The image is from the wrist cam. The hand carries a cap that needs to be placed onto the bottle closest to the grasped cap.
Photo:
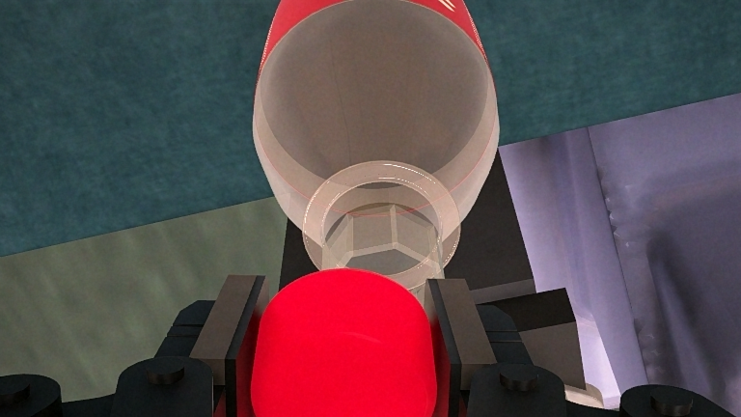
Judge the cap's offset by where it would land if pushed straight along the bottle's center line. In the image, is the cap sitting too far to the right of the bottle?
No
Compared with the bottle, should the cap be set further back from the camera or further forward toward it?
Further back
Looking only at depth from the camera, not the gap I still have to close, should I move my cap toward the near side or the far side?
Toward the far side.
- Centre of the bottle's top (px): (384, 294)
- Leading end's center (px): (344, 332)
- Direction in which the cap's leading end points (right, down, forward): [-0.01, -0.55, 0.84]
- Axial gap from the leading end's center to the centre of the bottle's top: 15 mm
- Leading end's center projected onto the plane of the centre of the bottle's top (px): (346, 280)
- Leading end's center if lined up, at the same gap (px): (386, 346)
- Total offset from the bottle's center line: 8 mm
